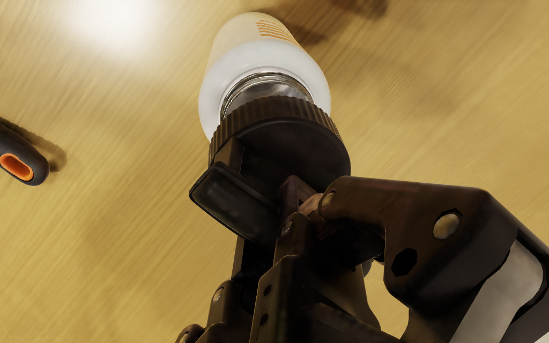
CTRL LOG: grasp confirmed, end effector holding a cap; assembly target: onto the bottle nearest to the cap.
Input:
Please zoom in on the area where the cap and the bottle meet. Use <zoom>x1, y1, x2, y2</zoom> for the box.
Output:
<zoom>140, 10, 370, 240</zoom>
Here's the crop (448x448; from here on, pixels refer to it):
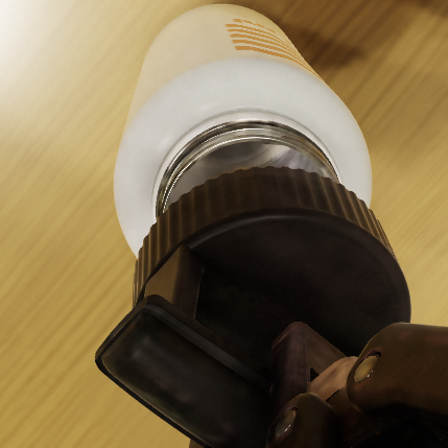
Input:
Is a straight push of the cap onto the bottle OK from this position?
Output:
No. Tilt the cap's back end 11° closer to the camera, pivoting on its leading end. Then guide it straight on.
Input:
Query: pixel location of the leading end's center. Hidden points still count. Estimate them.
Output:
(263, 282)
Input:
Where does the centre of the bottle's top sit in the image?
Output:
(253, 229)
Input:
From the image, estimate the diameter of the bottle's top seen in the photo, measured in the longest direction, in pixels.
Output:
190
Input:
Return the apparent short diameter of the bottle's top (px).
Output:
178
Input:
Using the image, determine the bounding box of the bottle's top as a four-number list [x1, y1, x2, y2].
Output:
[158, 134, 347, 314]
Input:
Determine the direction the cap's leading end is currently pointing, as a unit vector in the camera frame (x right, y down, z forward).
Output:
[-0.11, -0.59, 0.80]
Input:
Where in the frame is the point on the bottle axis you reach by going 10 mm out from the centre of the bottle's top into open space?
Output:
(256, 240)
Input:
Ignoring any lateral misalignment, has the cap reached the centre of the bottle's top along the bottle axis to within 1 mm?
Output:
No
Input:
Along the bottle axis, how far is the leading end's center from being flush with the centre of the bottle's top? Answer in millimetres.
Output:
41 mm
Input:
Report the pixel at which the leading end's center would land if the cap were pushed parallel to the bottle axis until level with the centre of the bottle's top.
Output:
(252, 229)
